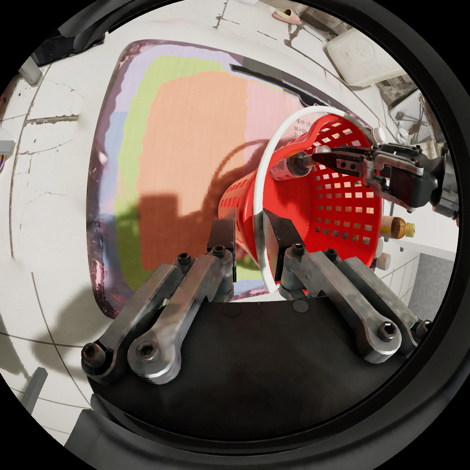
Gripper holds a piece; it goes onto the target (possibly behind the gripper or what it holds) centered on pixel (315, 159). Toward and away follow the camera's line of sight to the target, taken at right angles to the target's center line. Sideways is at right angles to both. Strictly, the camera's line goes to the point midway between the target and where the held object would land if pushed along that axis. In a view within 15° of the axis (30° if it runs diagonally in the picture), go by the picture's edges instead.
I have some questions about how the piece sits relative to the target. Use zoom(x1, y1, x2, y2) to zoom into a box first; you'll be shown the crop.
zoom(260, 120, 360, 220)
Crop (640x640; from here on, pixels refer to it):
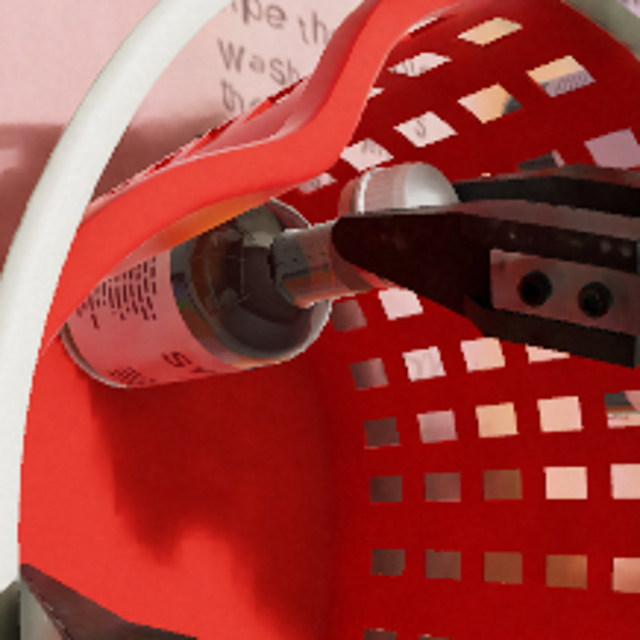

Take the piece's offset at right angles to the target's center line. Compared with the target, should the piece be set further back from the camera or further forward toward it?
Further forward

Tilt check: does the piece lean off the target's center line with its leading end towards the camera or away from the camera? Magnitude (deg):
8 degrees towards

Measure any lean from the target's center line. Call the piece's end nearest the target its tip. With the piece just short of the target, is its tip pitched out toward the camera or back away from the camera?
Out toward the camera
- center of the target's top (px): (355, 254)
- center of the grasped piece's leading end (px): (371, 234)
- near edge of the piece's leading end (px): (340, 241)
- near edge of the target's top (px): (330, 260)
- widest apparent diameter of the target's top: 77 px
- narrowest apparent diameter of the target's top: 50 px
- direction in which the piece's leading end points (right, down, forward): [-0.48, -0.07, 0.87]
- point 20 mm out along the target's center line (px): (436, 236)
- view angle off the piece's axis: 57 degrees
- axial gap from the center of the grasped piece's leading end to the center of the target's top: 2 mm
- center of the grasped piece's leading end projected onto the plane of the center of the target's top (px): (362, 236)
